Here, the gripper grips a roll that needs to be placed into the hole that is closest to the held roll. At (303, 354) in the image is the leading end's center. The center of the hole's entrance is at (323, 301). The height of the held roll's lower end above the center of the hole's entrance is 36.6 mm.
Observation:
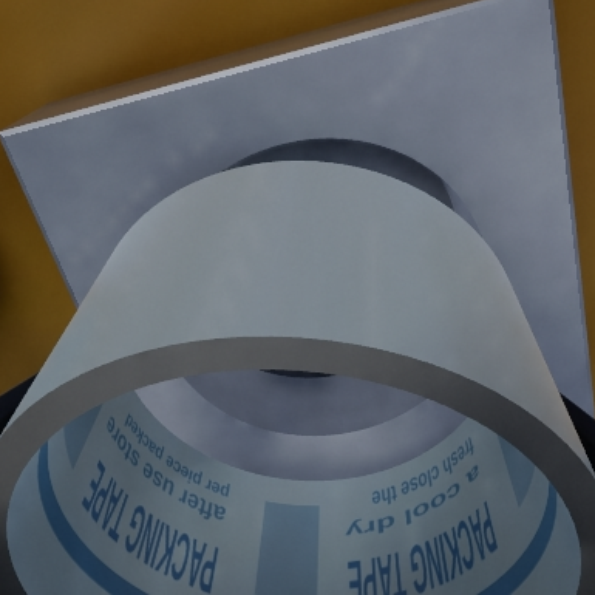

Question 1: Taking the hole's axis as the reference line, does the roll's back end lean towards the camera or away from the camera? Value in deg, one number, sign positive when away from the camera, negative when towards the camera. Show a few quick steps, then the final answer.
If it were straight, the roll would be seen about 35° from end-on
It's seen about 42° from end-on
Its back end leans 42 - 35 = 7° away from the camera, so its leading end points towards the camera
Answer: 7

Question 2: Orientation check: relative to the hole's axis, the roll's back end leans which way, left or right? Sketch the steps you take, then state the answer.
Leading end at (303, 354)
30 mm back along its center line: (294, 485)
If it were straight, that would be at (315, 467)
The difference has a component of 24.2 px left
At about 6.4 px/mm, that's 24.2 / 6.4 = 3.8 mm
Its back end leans asin(3.8 / 30) = 7° that way, so its leading end points right
Answer: Left

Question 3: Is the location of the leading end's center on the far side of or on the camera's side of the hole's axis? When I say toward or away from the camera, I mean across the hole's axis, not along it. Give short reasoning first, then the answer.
Leading end at (303, 354), hole at (323, 301)
Gap along the axis ≈ 36.6 mm
Pushed straight in, it lands at (294, 271)
Its miss has a component of 34.5 px towards the camera
Scale that way ≈ 3.38 px/mm
Offset = 34.5 / 3.38 = 10.2 mm
Answer: Camera's side
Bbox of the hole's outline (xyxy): [154, 138, 488, 435]
